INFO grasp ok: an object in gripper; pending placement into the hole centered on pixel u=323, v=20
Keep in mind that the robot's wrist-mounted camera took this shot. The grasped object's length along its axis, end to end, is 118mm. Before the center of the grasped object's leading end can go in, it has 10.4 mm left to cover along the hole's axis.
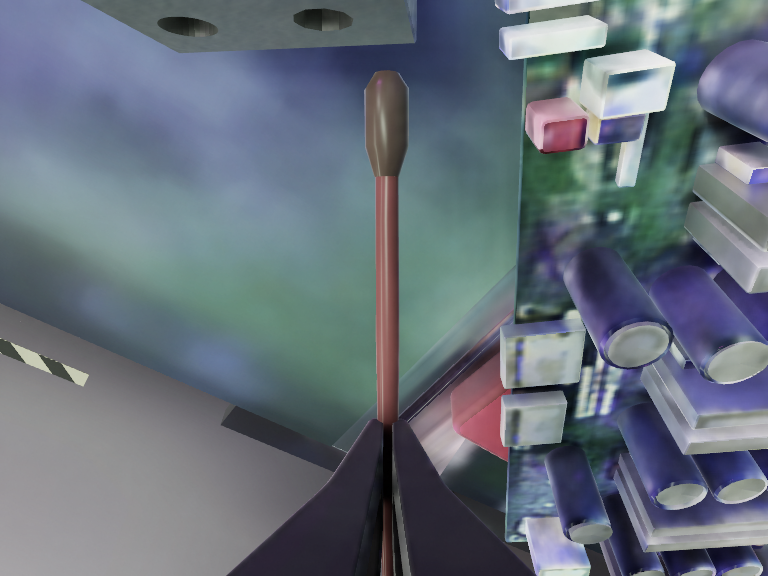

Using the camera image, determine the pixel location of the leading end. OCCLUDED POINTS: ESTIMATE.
(386, 73)
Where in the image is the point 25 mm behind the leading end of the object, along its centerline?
(387, 201)
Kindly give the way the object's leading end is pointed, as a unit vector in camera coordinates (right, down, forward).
[-0.01, -0.98, -0.17]
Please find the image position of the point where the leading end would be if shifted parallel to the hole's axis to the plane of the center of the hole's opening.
(386, 16)
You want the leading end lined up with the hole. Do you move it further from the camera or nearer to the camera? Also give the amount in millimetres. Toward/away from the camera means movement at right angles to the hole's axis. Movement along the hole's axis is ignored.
Further, 2.6 mm
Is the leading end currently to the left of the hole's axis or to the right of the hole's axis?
Right
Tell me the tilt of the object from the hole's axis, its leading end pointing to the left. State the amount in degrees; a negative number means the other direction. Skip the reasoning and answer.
0
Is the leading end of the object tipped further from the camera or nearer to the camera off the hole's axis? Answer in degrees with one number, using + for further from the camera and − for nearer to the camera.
0
